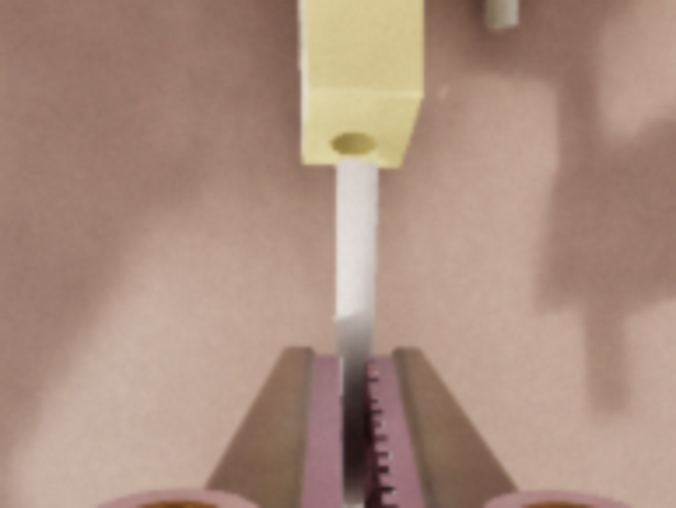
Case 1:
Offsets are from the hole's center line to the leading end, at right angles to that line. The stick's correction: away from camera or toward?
Away from the camera.

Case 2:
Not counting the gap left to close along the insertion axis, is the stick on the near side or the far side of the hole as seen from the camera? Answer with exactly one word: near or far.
near

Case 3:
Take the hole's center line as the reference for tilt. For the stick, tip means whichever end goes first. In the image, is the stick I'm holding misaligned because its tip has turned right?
Yes

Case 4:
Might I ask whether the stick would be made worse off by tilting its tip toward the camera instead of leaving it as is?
Yes
